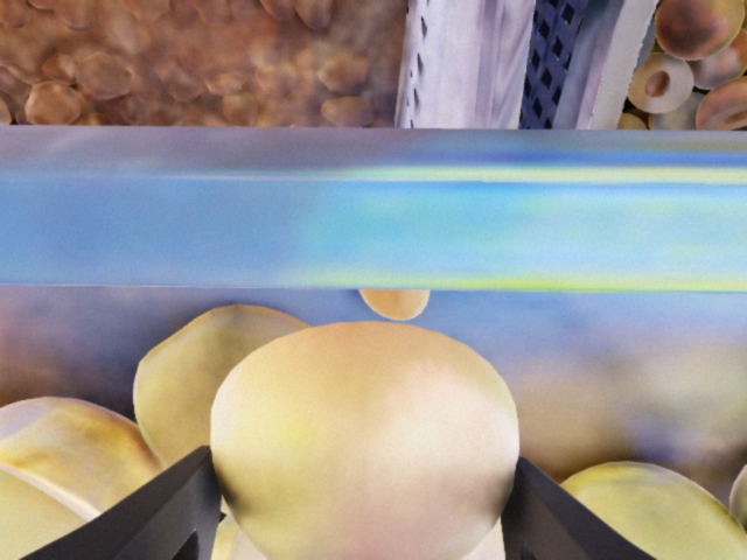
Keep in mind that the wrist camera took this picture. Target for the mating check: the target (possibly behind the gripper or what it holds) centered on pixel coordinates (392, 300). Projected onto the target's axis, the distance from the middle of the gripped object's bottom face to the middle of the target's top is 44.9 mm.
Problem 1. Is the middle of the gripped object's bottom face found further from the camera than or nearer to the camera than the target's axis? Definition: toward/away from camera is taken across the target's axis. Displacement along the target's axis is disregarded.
nearer

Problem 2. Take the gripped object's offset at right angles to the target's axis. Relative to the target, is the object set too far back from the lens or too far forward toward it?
Too far forward toward the lens, 4 mm.
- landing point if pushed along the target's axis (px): [370, 288]

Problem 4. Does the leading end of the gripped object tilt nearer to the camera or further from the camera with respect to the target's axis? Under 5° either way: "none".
none
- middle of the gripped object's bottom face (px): [366, 433]
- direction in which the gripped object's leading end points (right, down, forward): [0.01, -0.61, 0.79]

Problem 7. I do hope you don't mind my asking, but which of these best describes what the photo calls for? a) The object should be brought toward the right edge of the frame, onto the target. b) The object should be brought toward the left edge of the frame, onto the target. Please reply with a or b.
a

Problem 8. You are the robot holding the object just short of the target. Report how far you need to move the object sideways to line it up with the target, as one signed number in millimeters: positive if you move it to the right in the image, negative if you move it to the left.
+6 mm

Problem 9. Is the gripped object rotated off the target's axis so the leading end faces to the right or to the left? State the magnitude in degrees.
0°

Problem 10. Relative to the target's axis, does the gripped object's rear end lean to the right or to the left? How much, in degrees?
0°
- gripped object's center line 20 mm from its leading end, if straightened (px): [363, 533]
